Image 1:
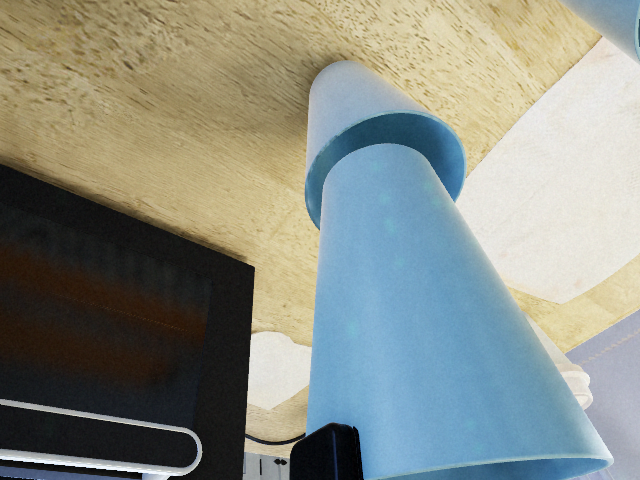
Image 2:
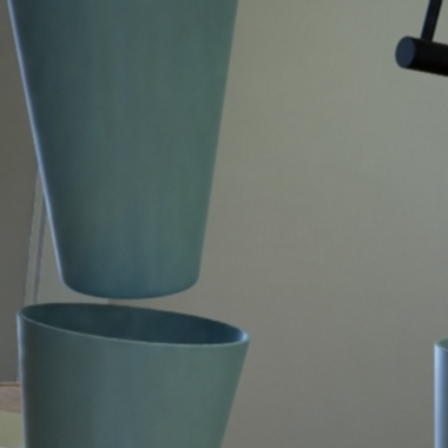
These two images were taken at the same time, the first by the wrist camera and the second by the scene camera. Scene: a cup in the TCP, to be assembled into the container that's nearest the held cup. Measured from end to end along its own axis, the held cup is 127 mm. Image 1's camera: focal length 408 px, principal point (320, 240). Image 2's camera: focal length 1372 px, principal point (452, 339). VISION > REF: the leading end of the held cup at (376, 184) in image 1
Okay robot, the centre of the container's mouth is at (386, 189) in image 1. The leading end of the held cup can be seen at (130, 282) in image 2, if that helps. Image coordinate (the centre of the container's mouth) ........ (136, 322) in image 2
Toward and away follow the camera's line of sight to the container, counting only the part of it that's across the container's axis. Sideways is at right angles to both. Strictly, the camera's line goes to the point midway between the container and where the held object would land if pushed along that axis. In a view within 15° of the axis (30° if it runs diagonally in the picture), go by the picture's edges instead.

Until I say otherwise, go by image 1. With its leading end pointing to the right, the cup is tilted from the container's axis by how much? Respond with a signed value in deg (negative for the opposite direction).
7
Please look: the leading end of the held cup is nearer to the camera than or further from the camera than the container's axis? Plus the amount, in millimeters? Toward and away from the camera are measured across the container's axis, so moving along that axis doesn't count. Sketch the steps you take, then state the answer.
Image 1: leading end at (376, 184), container at (386, 189)
Image 2: leading end at (130, 282), container at (136, 322)
Let g be the gap along the axis, d the offset away from image 1's camera, and s the offset to the right in image 1
s ≈ -3.5 mm
In image 1 it looks -4.0 mm out along the axis: 0.62 g + 0.78 d + 0.01 s = -4.0
In image 2 it looks 15.7 mm out along the axis: 0.99 g - 0.15 d = 15.7
Solving: g = 13.5 mm, d = -15.8 mm
So: 15.8 mm nearer
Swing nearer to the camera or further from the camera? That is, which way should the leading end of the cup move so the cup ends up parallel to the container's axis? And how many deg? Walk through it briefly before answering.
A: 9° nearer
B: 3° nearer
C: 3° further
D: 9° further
Leading end at (376, 184)
50 mm back along its center line: (397, 270)
If it were straight, that would be at (407, 255)
The difference has a component of 12.4 px further from the camera
At about 1.66 px/mm, that's 12.4 / 1.66 = 7.5 mm
Its rear end leans asin(7.5 / 50) = 9° that way, so its leading end points nearer to the camera
So: D
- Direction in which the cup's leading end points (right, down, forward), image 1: [-0.09, -0.79, 0.61]
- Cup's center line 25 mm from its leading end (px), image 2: (129, 220)
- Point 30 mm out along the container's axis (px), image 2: (145, 245)
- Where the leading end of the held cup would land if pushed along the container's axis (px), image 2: (126, 315)
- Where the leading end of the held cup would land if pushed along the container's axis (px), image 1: (370, 169)
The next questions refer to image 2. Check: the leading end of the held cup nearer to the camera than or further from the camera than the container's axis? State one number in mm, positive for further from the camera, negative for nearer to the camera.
15.7
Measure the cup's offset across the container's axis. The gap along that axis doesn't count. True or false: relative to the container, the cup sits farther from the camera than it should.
True
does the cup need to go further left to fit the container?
no
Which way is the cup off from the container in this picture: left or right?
left
